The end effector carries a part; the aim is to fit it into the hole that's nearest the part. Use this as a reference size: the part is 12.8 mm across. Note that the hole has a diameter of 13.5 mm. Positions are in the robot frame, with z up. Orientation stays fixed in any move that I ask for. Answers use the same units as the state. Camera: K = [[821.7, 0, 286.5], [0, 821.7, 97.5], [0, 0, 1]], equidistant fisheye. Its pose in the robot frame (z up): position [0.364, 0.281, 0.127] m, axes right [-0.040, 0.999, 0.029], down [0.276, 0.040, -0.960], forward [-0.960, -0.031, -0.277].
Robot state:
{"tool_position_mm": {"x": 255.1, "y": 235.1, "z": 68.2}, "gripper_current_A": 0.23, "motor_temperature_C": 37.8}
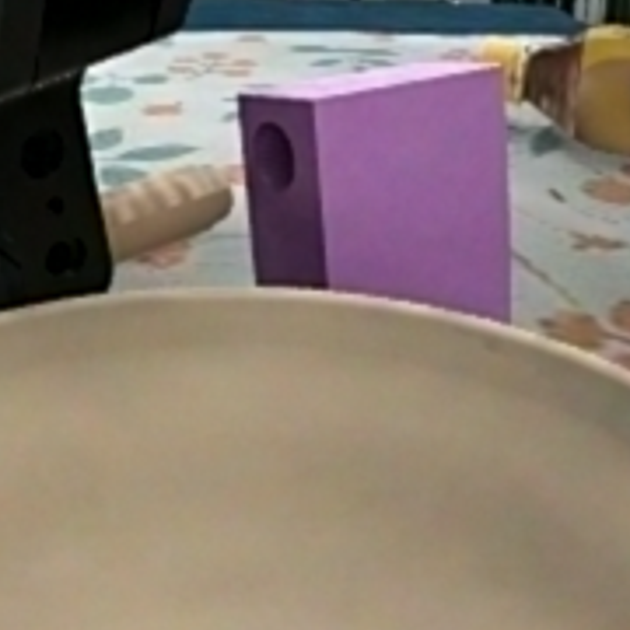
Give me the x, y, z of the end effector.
{"x": 255.1, "y": 235.1, "z": 68.2}
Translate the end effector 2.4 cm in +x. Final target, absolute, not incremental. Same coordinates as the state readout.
{"x": 279.1, "y": 235.1, "z": 68.2}
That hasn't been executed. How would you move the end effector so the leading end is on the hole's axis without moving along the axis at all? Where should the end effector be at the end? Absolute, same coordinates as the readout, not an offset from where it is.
{"x": 259.2, "y": 238.4, "z": 75.0}
